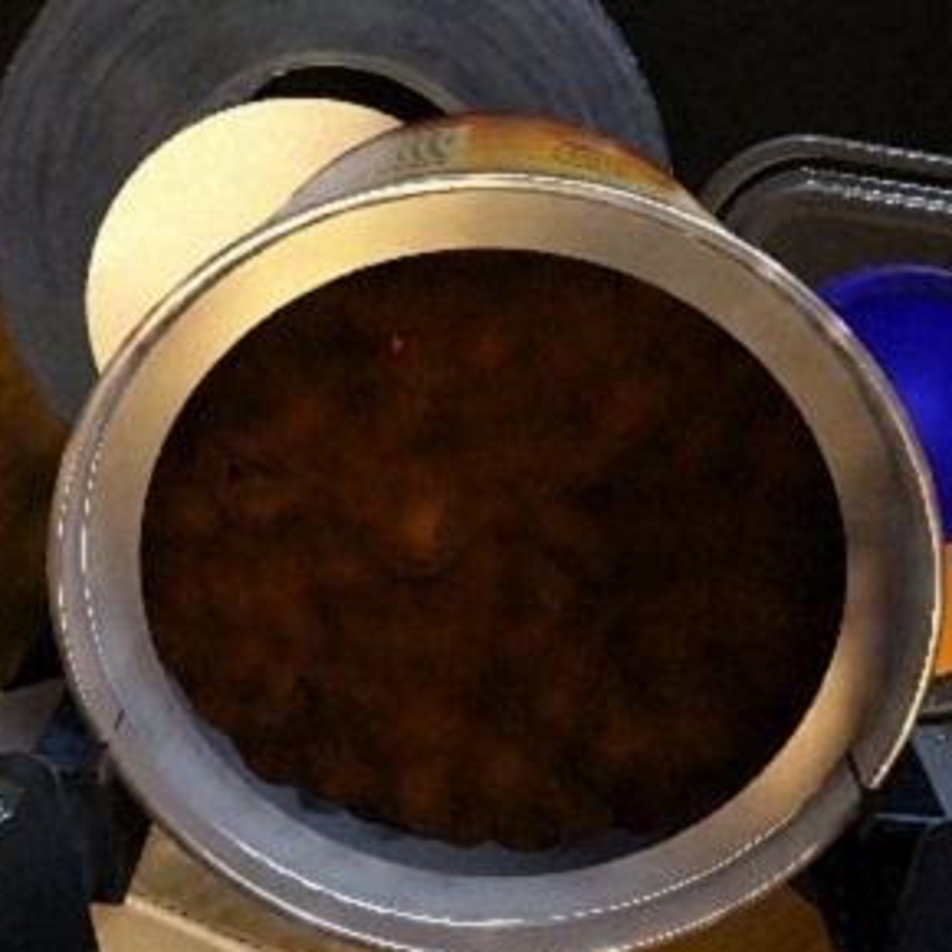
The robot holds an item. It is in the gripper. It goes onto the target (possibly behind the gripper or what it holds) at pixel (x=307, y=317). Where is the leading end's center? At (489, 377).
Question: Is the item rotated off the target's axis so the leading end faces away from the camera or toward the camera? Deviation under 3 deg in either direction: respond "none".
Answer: none
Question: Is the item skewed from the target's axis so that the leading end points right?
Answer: Yes
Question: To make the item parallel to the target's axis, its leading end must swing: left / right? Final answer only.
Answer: Left
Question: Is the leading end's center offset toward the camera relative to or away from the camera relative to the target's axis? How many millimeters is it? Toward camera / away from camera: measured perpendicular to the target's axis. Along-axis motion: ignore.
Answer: Away, 5 mm
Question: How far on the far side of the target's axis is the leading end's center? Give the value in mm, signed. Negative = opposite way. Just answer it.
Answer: 5
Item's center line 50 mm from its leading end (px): (487, 550)
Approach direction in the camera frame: [-0.03, -0.21, 0.98]
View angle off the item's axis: 22 deg
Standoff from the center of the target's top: 7 mm
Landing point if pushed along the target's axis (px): (486, 361)
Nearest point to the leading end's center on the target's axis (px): (301, 331)
